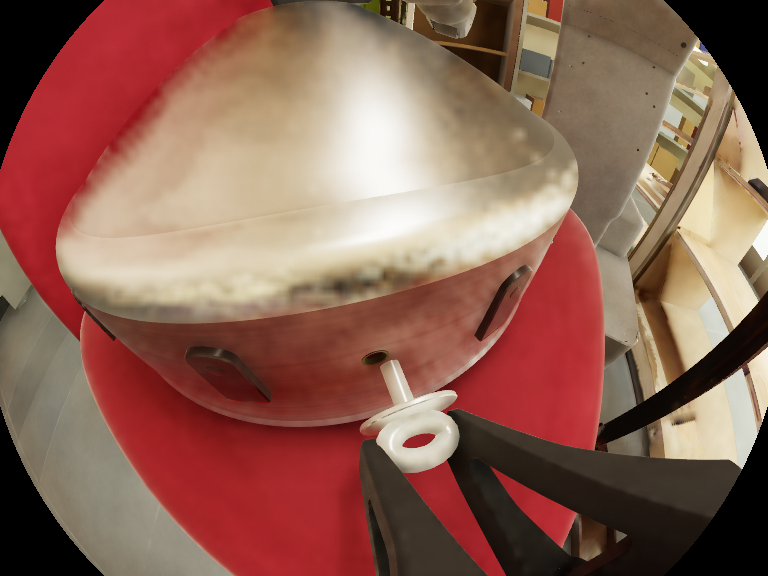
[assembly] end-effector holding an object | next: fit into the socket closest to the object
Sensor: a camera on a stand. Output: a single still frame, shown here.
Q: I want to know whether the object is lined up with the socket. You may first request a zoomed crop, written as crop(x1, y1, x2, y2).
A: crop(320, 300, 470, 450)
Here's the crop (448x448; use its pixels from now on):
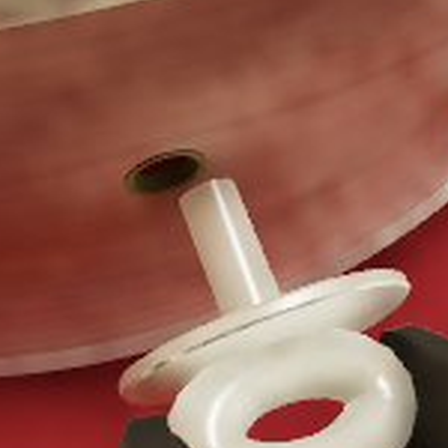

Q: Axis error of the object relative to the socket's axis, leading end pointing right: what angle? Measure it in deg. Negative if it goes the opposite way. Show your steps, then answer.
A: Leading end at [206, 193]
20 mm back along its center line: [283, 385]
If it were straight, that would be at [280, 386]
The difference has a component of 2.9 px right
At about 11.53 px/mm, that's 2.9 / 11.53 = 0.3 mm
Its tail end leans asin(0.3 / 20) = 1° that way, so its leading end points left
Final answer: -1

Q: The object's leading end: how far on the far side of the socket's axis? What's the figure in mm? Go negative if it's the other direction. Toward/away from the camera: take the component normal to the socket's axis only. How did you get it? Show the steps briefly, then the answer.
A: Leading end at [206, 193], socket at [165, 175]
Gap along the axis ≈ 1.5 mm
Pushed straight in, it lands at [201, 179]
Its miss has a component of 16.2 px away from the camera
Scale that way ≈ 4.22 px/mm
Offset = 16.2 / 4.22 = 3.8 mm
Final answer: 3.8
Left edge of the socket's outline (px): [133, 186]
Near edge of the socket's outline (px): [160, 161]
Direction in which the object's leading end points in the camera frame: [-0.33, -0.73, 0.60]
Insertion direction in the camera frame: [-0.31, -0.73, 0.61]
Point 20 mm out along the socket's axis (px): [238, 376]
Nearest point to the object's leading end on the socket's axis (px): [170, 189]
